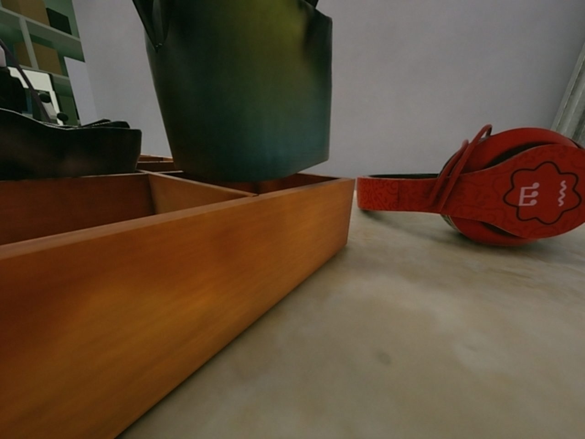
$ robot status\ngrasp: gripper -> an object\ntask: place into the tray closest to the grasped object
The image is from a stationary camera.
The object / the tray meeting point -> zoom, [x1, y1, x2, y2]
[80, 0, 420, 340]
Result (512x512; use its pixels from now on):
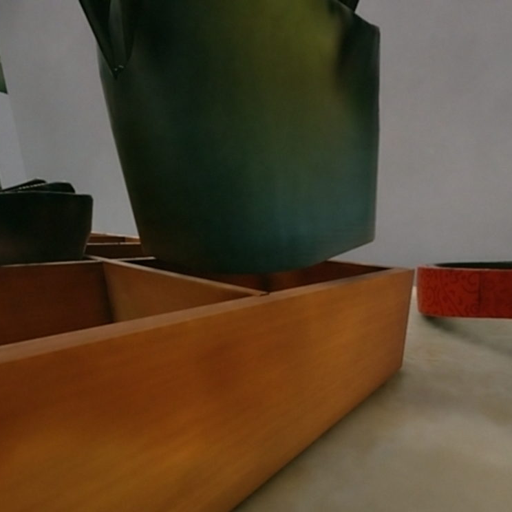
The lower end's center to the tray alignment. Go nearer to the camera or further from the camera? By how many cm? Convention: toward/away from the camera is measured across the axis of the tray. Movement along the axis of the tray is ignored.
Can't tell exactly from this view: probably between 1.0 cm nearer and 0.4 cm further. A closer look or another angle would help.
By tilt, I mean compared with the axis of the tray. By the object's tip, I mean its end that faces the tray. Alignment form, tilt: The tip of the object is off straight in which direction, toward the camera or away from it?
The tip is off straight by 8° away from the camera.
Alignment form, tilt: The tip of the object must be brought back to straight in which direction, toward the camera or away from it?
The tip must be brought back 8° toward the camera.
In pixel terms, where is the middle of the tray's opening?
[263, 265]
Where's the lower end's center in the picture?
[264, 242]
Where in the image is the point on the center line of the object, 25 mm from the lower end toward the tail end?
[257, 174]
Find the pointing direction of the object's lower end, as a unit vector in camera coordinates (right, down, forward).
[0.02, 0.89, 0.45]
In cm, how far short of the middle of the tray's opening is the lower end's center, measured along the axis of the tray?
0.9 cm
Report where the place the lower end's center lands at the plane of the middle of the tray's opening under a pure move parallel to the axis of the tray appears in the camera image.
[264, 264]
